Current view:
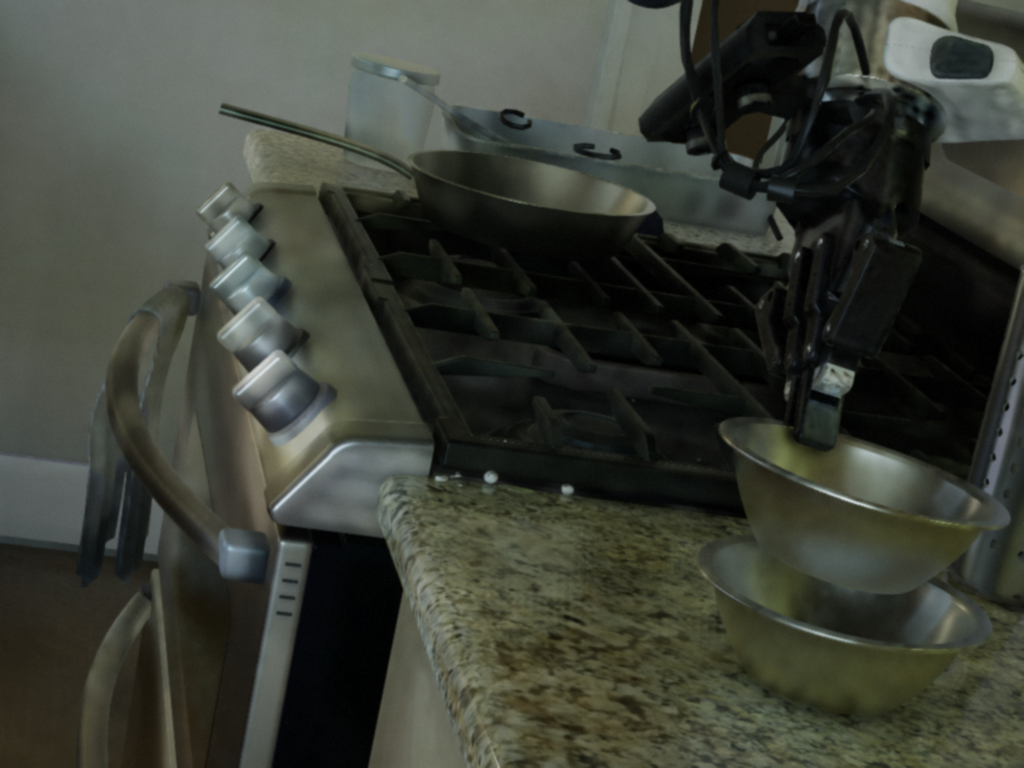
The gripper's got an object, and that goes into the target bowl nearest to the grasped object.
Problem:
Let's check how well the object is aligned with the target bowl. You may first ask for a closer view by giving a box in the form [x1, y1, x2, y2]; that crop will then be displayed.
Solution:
[414, 158, 1024, 768]
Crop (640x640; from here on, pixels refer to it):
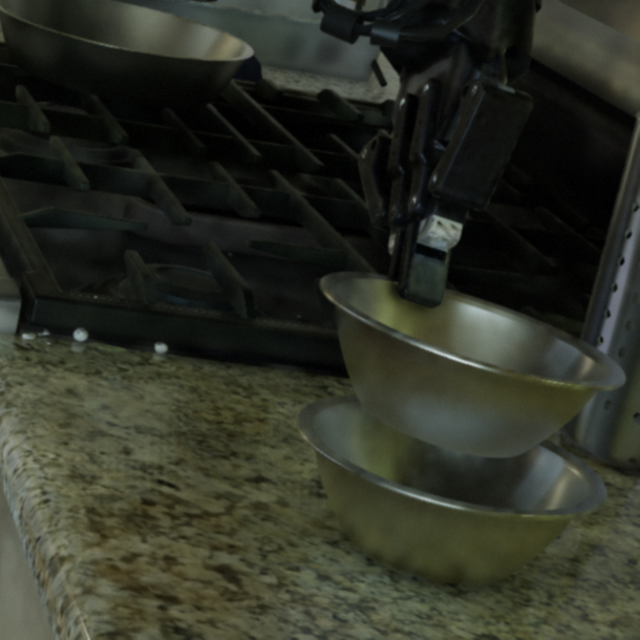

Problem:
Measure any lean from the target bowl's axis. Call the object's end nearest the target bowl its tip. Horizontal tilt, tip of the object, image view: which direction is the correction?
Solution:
Right

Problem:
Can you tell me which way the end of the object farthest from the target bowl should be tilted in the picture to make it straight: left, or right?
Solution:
Left
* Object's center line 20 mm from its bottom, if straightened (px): (449,385)
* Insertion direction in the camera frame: [-0.19, 0.95, 0.24]
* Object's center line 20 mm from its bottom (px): (452,385)

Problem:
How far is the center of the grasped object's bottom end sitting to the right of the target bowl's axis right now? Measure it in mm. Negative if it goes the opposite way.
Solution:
-7.7
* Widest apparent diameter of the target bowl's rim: 285 px
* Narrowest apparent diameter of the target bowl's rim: 84 px
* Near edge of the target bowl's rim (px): (440,495)
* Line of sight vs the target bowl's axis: 73 degrees
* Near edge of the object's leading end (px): (434,447)
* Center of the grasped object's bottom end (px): (439,427)
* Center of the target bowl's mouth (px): (451,451)
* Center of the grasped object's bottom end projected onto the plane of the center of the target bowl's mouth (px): (435,444)

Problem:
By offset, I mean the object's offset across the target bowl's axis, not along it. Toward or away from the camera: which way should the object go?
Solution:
Toward the camera

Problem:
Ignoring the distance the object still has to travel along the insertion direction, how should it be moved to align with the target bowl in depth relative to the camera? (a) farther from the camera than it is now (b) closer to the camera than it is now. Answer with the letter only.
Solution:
b
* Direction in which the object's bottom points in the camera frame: [-0.27, 0.94, 0.21]
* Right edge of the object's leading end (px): (520,453)

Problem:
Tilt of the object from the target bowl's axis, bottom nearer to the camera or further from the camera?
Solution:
Nearer

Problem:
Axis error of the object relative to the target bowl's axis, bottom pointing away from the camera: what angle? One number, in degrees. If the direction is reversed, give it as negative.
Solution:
-3
